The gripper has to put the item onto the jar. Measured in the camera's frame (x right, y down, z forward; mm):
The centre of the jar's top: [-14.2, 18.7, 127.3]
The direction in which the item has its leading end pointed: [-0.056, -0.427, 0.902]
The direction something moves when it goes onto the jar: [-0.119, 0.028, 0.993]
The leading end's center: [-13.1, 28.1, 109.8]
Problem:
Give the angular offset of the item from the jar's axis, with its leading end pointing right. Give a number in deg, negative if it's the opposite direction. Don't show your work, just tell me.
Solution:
+3
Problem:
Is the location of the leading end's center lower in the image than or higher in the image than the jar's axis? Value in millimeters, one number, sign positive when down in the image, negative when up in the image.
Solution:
+9.9
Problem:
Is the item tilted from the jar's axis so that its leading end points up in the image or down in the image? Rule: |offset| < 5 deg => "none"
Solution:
Up
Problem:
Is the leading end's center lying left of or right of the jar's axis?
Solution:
Left
